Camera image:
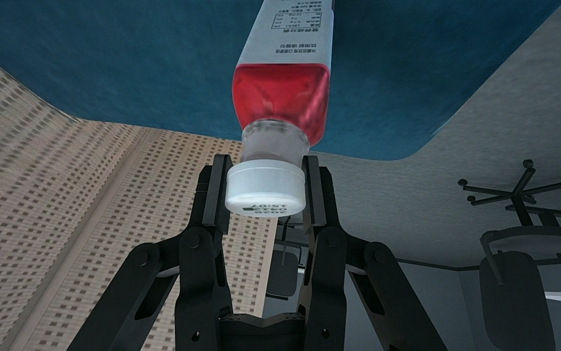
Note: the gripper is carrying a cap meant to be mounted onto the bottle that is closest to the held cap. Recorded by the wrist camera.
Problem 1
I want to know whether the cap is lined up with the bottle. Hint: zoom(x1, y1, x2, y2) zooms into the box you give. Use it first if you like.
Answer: zoom(210, 100, 340, 230)
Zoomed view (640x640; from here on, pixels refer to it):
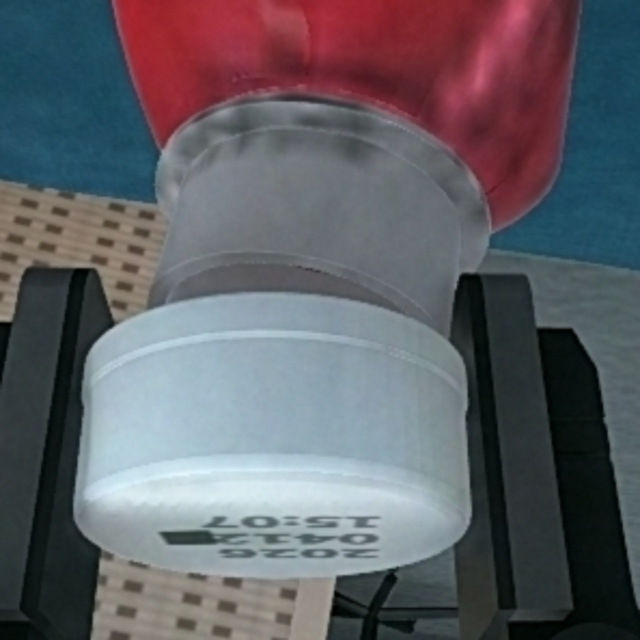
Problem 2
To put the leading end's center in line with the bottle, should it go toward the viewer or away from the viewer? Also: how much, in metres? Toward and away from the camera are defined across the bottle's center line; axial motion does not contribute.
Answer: 0.0016 m away
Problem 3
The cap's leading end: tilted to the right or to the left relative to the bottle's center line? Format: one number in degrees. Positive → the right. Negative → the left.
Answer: -10
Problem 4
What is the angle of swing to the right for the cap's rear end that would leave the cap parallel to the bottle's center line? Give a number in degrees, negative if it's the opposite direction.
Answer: -10
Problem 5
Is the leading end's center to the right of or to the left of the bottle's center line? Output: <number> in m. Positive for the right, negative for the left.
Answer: -0.0010
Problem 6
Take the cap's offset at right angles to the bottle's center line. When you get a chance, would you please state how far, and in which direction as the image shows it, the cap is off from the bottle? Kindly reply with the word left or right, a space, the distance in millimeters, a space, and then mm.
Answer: left 1.0 mm
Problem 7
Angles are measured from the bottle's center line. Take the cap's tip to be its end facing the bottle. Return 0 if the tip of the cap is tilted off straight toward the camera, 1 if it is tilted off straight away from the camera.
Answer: 0
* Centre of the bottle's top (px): (295, 342)
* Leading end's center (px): (277, 382)
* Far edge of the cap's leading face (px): (263, 446)
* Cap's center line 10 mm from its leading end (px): (275, 471)
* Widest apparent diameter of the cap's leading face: 380 px
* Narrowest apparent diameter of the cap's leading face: 157 px
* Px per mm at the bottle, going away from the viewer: 4.3
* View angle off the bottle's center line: 61 degrees
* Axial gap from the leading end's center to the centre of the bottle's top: 0.0062 m
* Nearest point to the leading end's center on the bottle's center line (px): (285, 390)
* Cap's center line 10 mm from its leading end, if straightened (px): (259, 467)
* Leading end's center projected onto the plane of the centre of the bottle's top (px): (288, 333)
